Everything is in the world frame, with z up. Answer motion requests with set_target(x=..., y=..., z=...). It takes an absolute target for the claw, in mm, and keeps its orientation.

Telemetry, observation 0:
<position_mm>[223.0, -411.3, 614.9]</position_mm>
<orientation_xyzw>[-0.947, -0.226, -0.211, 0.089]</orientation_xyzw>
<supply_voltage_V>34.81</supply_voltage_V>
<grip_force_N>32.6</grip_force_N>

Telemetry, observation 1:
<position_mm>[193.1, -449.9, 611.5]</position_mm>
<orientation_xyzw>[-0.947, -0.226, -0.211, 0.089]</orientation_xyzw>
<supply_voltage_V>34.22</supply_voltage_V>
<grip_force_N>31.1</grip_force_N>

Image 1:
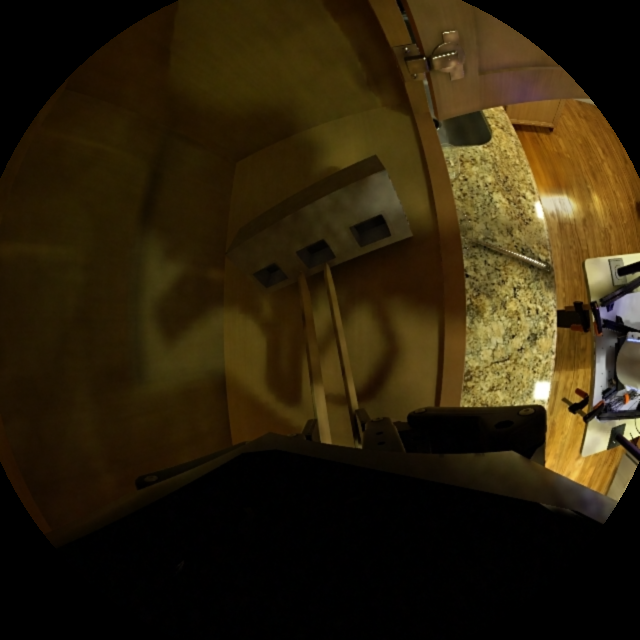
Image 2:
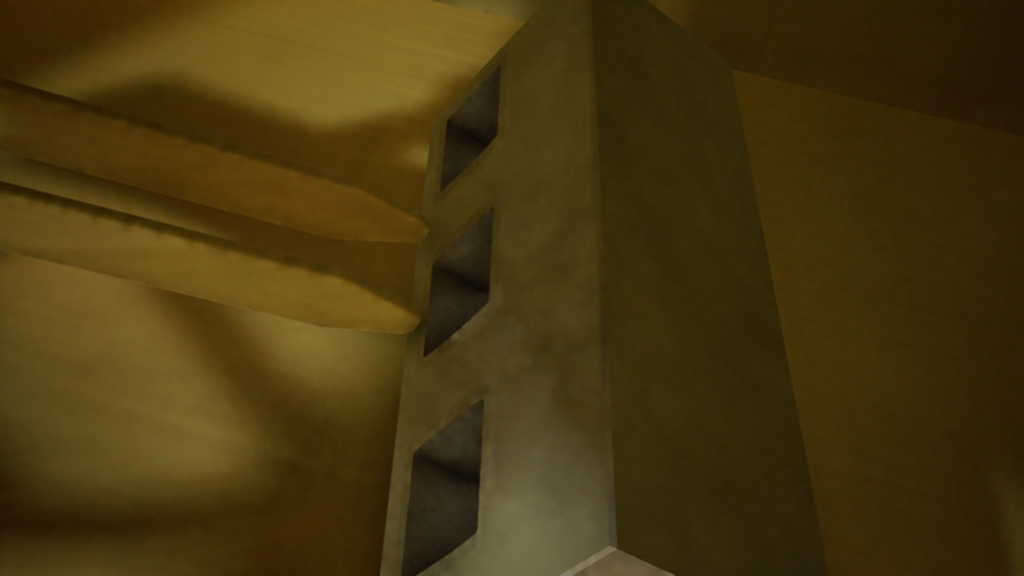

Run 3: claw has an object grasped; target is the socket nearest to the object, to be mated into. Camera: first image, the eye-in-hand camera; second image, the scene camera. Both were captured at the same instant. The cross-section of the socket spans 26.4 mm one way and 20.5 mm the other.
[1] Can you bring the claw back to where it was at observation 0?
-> set_target(x=223.0, y=-411.3, z=614.9)
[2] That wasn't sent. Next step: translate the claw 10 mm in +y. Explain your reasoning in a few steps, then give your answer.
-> Now at [193.1, -449.9, 611.5]
Move by [0.0, 10.0, 0.0]
x: 193.1 + 0.0 = 193.1
y: -449.9 + 10.0 = -439.9
z: 611.5 + 0.0 = 611.5
=> set_target(x=193.1, y=-439.9, z=611.5)
